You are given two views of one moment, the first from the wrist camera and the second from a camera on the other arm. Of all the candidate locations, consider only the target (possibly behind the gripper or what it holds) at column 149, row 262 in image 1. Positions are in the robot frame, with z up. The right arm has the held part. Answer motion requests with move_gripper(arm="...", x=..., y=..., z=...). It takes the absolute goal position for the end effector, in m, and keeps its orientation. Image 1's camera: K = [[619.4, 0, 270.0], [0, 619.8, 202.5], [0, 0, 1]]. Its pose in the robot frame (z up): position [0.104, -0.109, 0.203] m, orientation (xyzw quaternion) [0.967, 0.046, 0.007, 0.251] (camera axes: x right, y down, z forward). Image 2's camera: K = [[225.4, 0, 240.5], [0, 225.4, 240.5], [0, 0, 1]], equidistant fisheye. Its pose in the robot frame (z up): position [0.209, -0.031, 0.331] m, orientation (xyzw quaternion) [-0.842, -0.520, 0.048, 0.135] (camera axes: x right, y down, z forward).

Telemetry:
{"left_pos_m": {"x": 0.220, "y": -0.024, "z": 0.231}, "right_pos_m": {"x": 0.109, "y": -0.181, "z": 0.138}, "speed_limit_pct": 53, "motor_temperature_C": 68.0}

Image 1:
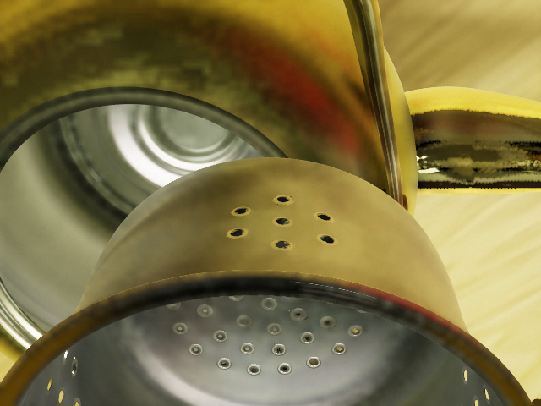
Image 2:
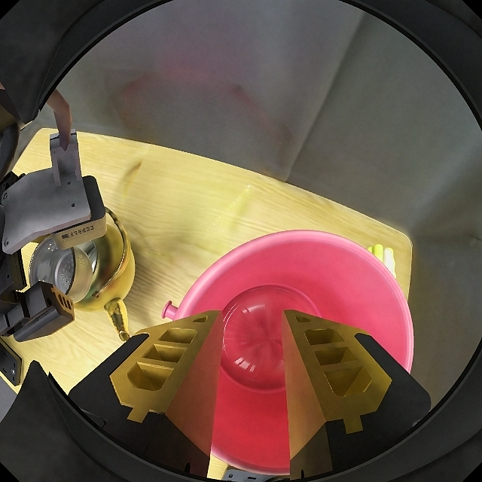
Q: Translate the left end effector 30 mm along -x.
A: move_gripper(arm="left", x=0.190, y=-0.024, z=0.231)
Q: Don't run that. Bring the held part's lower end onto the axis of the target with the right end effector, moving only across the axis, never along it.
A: move_gripper(arm="right", x=0.083, y=-0.186, z=0.138)
